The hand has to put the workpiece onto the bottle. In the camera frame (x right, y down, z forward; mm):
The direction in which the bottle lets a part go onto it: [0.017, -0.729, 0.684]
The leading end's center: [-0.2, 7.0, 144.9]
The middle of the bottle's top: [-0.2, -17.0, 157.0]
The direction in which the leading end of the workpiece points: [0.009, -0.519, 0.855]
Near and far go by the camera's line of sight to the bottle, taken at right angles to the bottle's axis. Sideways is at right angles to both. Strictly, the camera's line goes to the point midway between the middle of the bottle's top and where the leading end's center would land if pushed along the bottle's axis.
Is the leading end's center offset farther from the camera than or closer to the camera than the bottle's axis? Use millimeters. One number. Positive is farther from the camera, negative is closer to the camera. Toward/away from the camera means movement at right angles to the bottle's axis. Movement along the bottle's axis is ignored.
7.5

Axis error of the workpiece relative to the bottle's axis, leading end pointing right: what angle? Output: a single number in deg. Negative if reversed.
0

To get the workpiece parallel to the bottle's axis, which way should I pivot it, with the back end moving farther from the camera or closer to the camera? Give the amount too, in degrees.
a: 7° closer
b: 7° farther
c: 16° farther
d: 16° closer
c

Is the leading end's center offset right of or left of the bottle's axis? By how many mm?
0.5 mm right
